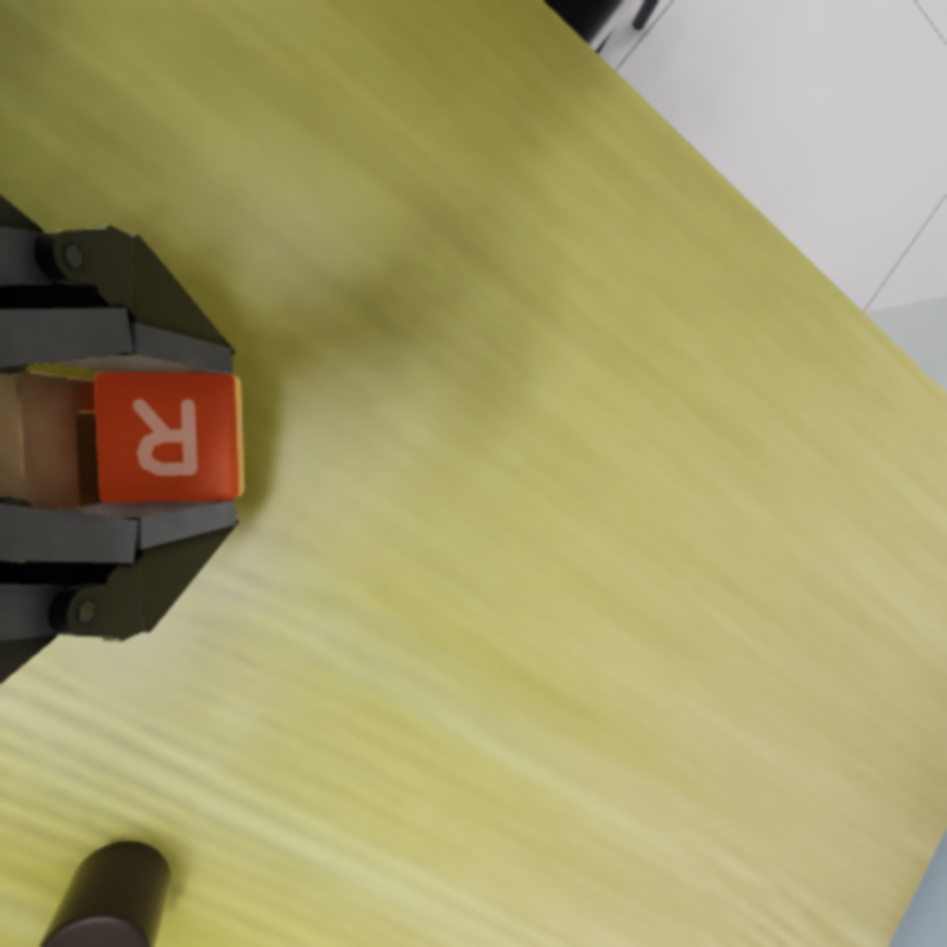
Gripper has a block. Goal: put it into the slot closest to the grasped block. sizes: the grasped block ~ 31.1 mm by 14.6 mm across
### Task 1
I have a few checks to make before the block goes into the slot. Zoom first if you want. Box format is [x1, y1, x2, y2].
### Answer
[0, 260, 380, 640]
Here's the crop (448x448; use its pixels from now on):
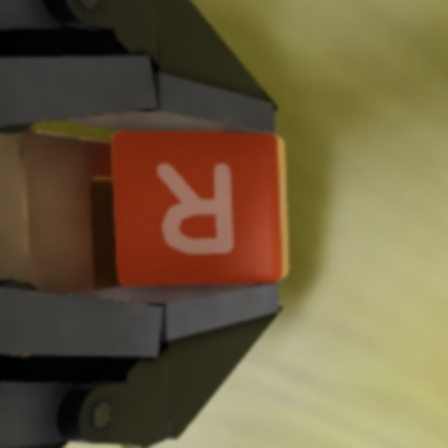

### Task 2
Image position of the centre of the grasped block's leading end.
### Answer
(123, 209)

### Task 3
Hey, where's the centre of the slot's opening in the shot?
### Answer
(115, 255)

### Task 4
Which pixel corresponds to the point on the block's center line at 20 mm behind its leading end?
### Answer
(227, 208)

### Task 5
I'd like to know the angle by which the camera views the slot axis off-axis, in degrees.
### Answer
60.8

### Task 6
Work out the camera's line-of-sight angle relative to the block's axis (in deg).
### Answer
73.2

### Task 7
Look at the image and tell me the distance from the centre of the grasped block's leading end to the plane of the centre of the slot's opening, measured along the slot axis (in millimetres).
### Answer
3

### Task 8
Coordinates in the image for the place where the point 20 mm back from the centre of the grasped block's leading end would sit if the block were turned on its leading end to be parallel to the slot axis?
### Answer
(221, 208)

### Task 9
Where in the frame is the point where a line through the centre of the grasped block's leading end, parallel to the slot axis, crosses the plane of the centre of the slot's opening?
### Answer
(108, 209)

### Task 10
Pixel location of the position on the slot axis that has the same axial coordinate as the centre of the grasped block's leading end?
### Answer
(129, 255)

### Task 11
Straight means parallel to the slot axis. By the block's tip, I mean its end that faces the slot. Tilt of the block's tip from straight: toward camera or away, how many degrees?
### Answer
Toward, 11.9°

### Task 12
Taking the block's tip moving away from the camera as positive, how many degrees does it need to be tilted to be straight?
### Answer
11.9°

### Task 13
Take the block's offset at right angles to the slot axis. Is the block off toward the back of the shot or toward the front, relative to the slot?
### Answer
Toward the front

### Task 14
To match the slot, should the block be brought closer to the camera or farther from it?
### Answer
Farther

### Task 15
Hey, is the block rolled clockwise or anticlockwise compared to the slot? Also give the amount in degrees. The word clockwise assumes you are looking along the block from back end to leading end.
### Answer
0.4 deg anticlockwise

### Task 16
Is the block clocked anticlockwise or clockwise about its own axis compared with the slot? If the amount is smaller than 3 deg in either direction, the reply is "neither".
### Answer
neither

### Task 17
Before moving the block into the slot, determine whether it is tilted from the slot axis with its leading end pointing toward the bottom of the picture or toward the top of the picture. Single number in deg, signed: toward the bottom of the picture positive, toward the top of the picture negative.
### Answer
+0.6

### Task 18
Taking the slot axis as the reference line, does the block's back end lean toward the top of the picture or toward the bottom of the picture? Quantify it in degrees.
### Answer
0.6 deg up

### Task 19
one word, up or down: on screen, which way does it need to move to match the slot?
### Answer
down

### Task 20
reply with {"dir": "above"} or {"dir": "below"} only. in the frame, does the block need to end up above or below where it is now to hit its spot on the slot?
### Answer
{"dir": "below"}

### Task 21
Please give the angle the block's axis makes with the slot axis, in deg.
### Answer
11.9
